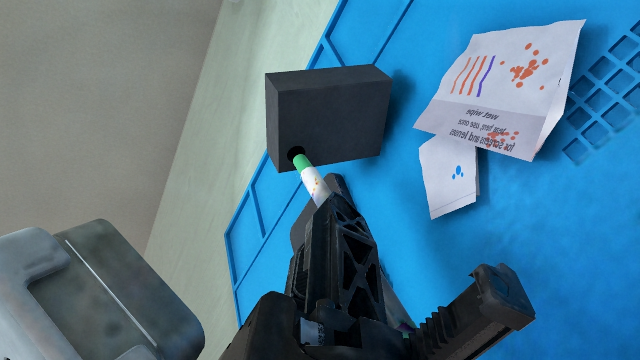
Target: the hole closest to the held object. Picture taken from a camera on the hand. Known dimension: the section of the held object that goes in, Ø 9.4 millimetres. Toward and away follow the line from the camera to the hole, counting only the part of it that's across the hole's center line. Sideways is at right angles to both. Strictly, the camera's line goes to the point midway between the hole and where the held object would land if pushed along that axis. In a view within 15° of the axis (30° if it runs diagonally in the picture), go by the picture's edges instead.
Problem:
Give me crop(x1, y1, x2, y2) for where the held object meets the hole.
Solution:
crop(240, 100, 340, 200)
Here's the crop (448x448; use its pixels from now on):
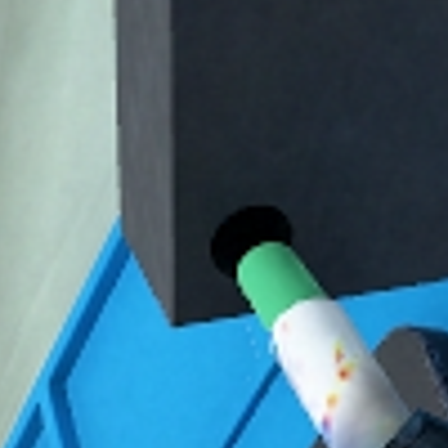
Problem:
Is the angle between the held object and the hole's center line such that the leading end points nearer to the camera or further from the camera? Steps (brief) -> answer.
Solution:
If it were straight, the held object would be seen about 38° from end-on
It's seen about 48° from end-on
Its rear end leans 48 - 38 = 10° further from the camera, so its leading end points nearer to the camera
So: Nearer
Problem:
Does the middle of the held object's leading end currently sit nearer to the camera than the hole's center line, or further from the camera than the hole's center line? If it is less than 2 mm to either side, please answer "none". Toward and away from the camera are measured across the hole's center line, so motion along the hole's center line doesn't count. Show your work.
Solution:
Leading end at (263, 262), hole at (252, 242)
Gap along the axis ≈ 9.1 mm
Pushed straight in, it lands at (239, 222)
Its miss has a component of 23.8 px nearer to the camera
Scale that way ≈ 6.62 px/mm
Offset = 23.8 / 6.62 = 3.6 mm
So: Nearer
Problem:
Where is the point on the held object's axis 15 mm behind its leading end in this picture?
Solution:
(315, 348)
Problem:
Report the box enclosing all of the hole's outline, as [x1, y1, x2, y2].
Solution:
[210, 204, 292, 279]
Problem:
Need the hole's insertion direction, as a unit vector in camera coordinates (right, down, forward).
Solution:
[-0.37, -0.57, 0.74]
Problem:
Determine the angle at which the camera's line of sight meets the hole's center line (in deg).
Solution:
38
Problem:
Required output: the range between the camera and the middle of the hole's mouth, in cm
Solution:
21.6 cm
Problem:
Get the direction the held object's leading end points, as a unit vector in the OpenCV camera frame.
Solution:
[-0.42, -0.67, 0.61]
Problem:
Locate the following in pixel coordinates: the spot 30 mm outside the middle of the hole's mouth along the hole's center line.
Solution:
(340, 385)
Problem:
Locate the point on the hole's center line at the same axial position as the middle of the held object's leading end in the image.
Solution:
(276, 282)
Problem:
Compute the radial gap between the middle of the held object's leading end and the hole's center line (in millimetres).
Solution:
3.6
